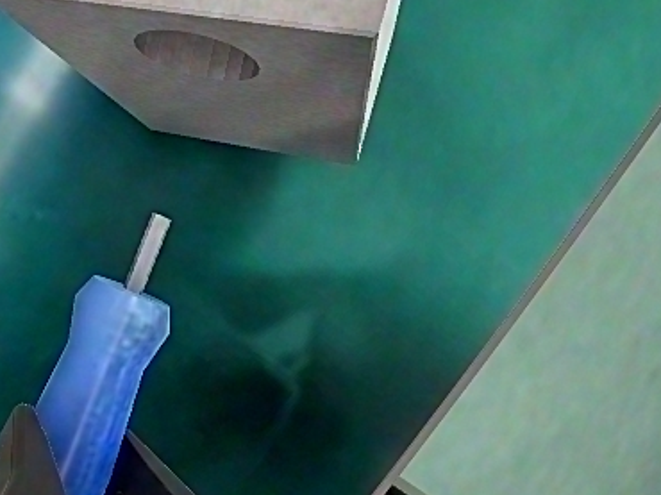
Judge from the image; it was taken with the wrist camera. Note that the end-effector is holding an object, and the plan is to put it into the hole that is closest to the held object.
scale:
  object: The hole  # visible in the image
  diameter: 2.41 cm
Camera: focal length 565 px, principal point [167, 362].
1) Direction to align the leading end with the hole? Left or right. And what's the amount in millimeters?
0 mm

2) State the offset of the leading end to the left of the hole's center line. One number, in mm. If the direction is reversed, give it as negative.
0

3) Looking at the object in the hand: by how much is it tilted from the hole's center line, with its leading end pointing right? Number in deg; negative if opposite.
10

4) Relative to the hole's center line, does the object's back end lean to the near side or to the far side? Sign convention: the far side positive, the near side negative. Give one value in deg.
-1

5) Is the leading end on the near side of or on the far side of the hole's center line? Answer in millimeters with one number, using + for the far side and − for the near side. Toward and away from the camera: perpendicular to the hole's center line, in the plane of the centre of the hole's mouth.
1

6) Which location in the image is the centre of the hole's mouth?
[196, 57]

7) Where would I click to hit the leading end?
[162, 216]

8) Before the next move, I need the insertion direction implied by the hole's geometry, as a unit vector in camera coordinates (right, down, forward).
[0.22, -0.95, -0.21]

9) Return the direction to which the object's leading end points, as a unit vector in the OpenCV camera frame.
[0.38, -0.91, -0.18]

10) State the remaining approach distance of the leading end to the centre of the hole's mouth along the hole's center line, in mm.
30 mm

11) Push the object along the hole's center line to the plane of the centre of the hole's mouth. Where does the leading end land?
[195, 58]

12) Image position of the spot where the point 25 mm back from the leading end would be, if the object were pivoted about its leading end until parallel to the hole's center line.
[136, 337]

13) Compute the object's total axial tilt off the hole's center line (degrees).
10
